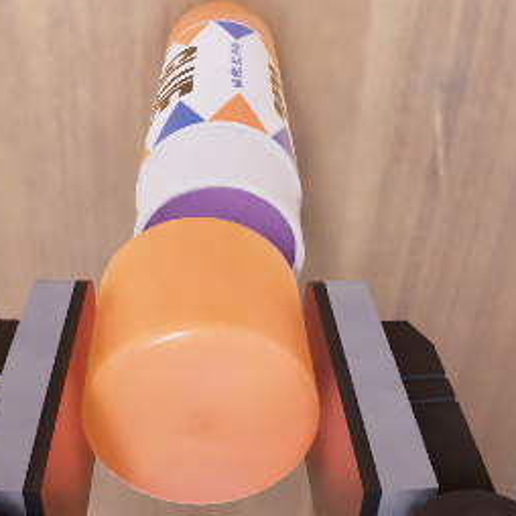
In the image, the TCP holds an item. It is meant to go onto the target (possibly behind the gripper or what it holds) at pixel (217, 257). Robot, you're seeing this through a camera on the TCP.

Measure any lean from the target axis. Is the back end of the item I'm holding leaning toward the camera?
Yes.
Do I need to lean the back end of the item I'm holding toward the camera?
No.
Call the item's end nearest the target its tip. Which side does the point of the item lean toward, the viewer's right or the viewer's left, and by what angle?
The viewer's left, 2°
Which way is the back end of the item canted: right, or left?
It's canted right.
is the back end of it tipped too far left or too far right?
right
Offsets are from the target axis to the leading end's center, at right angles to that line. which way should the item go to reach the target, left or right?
right
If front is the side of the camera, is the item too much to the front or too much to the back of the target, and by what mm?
Too much to the back, 2.3 mm.
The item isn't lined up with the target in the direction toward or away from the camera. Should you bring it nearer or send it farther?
Nearer
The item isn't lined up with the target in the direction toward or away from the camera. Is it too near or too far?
Too far
